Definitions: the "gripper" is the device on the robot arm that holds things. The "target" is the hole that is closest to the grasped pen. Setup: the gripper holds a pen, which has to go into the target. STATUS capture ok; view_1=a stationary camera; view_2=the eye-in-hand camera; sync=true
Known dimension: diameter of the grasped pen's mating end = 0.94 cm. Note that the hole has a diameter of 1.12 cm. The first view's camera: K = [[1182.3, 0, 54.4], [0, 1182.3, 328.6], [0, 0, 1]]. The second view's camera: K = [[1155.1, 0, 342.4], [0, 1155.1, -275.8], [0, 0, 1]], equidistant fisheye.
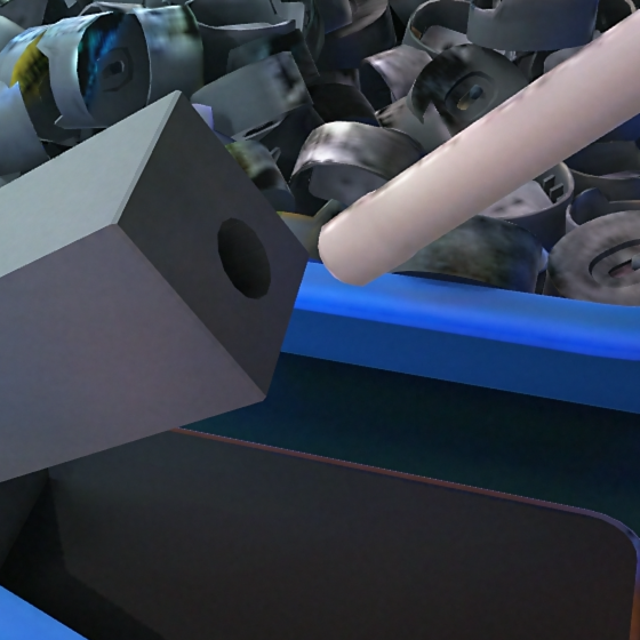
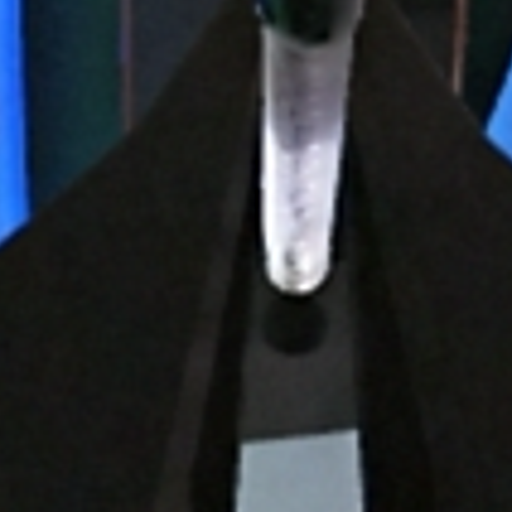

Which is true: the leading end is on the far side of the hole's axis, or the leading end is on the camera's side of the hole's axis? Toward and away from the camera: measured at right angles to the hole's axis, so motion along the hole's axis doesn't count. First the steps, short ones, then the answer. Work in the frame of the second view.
The second view: leading end at (296, 266), hole at (293, 324)
The first view: leading end at (337, 259), hole at (244, 258)
Let g be the gap along the axis, d the offset away from the second view's camera, and s the offset to the right in the second view
s ≈ -0.1 mm
In the second view it looks 9.1 mm out along the axis: 0.43 g + 0.9 d = 9.1
In the first view it looks 10.4 mm out along the axis: 0.85 g + 0.17 d - 0.49 s = 10.4
Solving: g = 11.2 mm, d = 4.7 mm
Answer: far side
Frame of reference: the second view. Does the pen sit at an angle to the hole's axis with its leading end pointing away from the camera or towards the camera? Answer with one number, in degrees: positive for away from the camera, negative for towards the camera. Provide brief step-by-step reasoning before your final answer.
If it were straight, the pen would be seen about 28° from end-on
It's seen about 17° from end-on
Its back end leans 28 - 17 = 11° towards the camera, so its leading end points away from the camera
Answer: 11
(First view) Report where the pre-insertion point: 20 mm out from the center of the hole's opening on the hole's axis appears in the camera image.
(381, 202)
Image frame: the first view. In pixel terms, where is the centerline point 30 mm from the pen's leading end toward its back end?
(546, 122)
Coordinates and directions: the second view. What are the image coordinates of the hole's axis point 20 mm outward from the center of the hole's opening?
(297, 266)
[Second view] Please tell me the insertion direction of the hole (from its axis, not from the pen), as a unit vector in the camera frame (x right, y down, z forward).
[-0.06, 0.82, 0.57]
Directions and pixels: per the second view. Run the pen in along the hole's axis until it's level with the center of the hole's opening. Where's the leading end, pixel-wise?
(294, 298)
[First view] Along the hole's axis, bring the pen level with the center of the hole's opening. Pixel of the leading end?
(264, 287)
